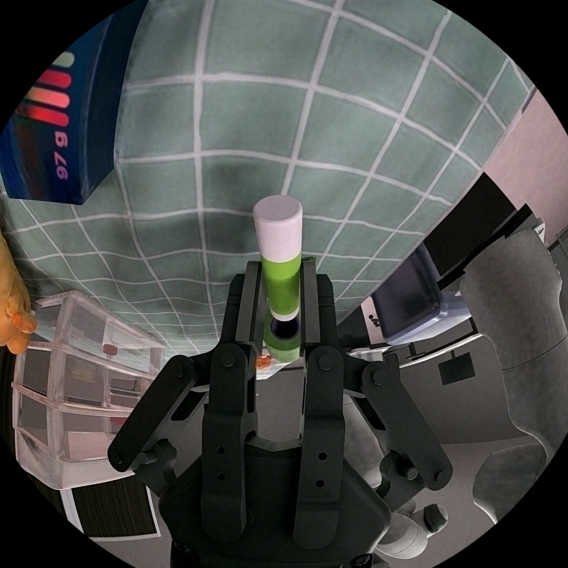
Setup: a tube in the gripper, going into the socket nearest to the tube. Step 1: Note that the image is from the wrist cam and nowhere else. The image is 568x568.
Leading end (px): [284, 308]
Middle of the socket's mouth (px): [285, 326]
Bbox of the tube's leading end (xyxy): [270, 296, 298, 321]
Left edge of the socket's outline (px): [272, 327]
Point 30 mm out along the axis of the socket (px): [284, 309]
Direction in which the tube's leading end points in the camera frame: [0.04, 0.57, 0.82]
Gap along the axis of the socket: 2.6 cm
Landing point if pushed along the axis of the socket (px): [285, 323]
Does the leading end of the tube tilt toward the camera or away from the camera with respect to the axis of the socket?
Toward
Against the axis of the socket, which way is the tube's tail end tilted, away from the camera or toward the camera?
Away
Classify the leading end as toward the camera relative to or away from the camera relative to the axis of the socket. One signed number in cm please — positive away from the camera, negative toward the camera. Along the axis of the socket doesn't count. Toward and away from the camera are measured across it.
+0.2
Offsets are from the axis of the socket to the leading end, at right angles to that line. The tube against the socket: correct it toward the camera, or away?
toward the camera
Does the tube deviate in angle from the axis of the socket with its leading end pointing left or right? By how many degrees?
Right, 1 degree
